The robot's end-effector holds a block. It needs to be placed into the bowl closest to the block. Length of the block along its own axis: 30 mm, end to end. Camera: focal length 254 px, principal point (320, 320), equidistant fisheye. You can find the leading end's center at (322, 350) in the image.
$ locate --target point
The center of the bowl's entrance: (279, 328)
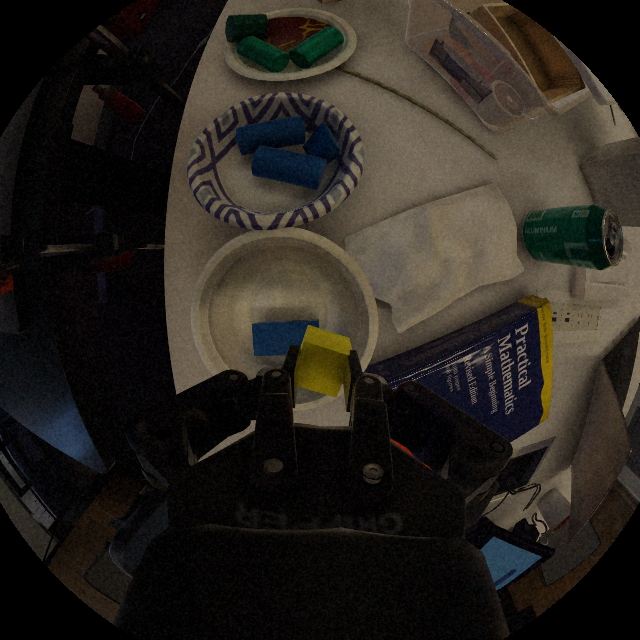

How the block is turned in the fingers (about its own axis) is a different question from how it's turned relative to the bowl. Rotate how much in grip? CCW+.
+15°
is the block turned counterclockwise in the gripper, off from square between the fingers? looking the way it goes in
no
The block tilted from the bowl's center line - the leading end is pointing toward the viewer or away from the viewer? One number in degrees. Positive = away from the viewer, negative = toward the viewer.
-2
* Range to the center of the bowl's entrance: 19.8 cm
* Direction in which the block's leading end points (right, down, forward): [0.02, -0.29, 0.96]
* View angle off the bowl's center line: 19°
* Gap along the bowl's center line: 23 mm
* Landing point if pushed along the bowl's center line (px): (322, 339)
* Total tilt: 2°
